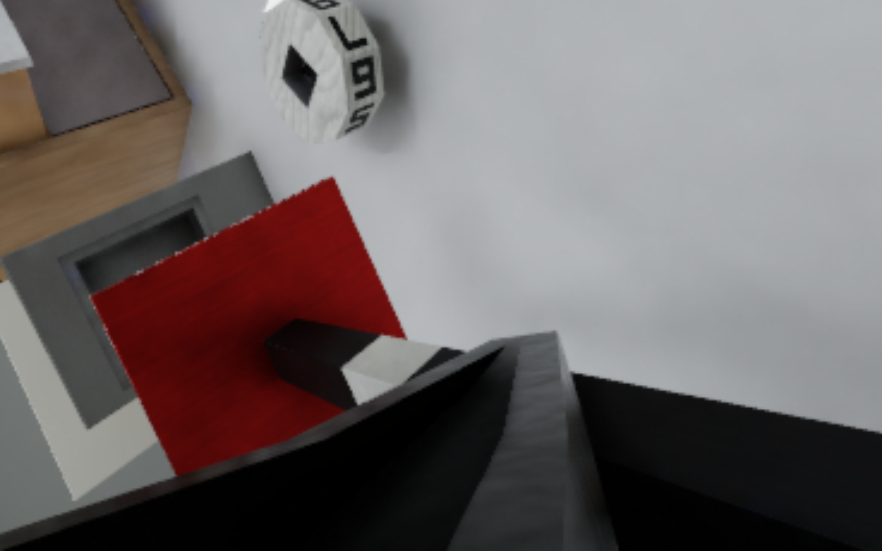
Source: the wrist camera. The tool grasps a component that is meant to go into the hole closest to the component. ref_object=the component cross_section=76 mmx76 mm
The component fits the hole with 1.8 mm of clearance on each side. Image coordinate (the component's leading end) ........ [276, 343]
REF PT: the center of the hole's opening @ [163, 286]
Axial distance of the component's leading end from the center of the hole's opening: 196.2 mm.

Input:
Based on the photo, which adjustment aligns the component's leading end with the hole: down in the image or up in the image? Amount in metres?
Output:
0.0022 m down

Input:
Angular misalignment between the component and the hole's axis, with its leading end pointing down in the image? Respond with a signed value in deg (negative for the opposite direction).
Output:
4
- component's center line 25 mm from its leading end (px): [316, 357]
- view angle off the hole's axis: 13°
